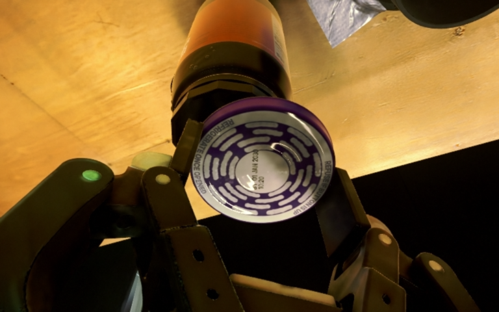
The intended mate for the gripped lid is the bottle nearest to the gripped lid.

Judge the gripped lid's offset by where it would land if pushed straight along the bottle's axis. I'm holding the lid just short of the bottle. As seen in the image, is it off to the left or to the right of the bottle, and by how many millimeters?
To the right, 16.5 mm

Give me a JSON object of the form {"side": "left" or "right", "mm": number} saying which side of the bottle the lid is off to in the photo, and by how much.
{"side": "right", "mm": 16.5}

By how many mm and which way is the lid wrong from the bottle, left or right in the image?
16.5 mm right

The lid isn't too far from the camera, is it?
No, it isn't.

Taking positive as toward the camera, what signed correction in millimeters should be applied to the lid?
-1.1 mm

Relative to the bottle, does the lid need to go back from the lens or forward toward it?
Back from the lens, 1.1 mm.

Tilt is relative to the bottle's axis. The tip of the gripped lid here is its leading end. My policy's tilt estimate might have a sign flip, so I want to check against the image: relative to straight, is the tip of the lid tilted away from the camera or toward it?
The tip is tilted away from the camera.
